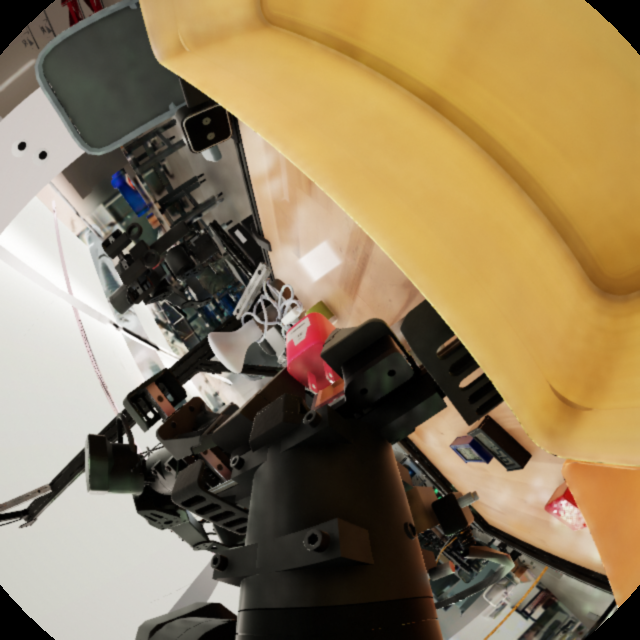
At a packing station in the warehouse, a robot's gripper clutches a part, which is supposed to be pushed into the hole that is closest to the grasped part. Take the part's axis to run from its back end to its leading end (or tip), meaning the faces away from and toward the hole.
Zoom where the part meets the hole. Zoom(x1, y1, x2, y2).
zoom(260, 300, 390, 430)
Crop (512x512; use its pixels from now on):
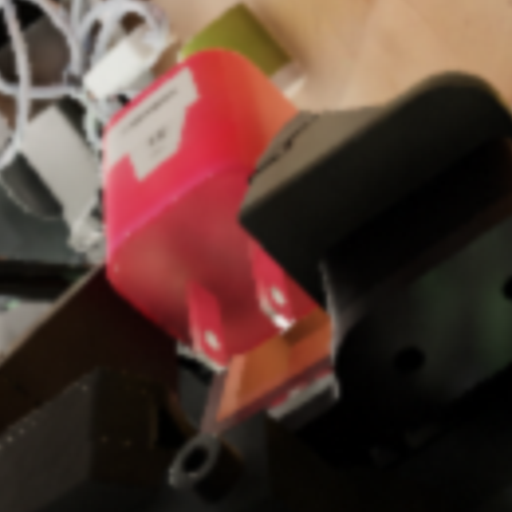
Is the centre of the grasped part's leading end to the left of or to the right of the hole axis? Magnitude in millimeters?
left, 0.7 mm
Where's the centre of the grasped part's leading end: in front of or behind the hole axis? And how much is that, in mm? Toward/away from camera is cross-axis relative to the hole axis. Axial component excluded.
Unclear from this view: probably between 0.0 mm and 9.0 mm behind. A closer look or another angle would help.
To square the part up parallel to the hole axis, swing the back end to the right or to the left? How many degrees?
right, 8°
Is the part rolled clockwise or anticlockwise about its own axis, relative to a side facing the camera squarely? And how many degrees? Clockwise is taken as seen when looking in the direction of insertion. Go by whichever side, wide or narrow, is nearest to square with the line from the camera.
clockwise, 22°
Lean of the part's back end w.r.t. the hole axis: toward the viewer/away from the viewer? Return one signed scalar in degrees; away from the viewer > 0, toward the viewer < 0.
-20
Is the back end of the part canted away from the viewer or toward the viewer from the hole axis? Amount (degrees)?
toward, 20°
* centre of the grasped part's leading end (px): (280, 253)
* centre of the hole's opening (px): (322, 300)
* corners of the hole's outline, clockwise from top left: (256, 305), (397, 212), (405, 294), (235, 400)
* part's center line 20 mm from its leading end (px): (207, 188)
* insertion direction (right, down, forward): [0.60, 0.79, 0.12]
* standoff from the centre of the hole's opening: 10.6 mm
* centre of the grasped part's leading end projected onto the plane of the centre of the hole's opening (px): (314, 297)
